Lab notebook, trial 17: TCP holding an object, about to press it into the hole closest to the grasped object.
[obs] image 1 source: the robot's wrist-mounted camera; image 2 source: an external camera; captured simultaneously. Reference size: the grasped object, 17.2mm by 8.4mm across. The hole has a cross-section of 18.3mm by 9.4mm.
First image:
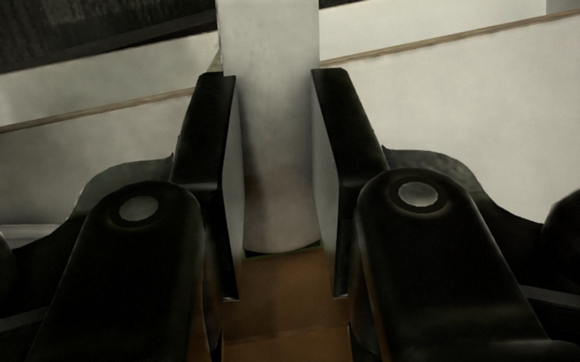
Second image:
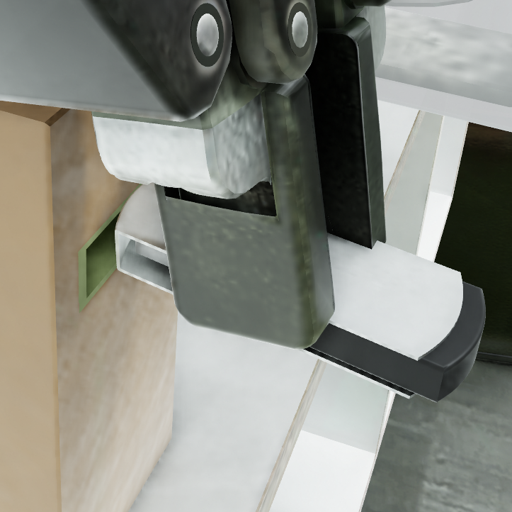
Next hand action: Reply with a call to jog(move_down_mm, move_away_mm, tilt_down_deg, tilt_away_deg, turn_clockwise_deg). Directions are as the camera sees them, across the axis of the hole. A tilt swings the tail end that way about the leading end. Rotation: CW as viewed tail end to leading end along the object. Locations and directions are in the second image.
jog(5.5, 4.6, -5, 4, 7)

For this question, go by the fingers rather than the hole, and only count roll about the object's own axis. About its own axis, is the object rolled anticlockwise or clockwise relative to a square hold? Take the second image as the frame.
Anticlockwise

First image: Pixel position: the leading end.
(280, 249)

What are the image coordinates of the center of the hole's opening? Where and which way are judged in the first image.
(280, 241)

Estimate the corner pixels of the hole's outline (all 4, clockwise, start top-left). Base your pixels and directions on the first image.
(241, 238), (317, 225), (322, 245), (240, 259)

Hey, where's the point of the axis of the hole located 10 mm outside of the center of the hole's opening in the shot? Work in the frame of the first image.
(272, 202)

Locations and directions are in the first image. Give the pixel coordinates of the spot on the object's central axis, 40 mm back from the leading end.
(269, 56)

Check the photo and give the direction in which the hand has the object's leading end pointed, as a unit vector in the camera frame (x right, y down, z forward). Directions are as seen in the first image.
[0.04, 0.93, 0.35]

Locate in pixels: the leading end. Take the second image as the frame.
(127, 207)

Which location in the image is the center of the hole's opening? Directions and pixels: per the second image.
(114, 241)

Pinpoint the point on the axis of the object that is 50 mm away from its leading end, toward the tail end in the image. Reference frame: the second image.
(433, 334)

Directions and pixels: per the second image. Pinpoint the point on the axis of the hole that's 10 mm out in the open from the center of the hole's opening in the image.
(171, 258)

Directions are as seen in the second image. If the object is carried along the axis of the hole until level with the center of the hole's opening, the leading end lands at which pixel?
(115, 204)

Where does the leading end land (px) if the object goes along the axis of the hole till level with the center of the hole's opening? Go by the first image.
(281, 257)

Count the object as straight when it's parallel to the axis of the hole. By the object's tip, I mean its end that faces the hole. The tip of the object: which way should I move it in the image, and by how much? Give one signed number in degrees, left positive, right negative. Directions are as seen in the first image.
-7°

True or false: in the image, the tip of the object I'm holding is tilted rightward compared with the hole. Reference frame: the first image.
False
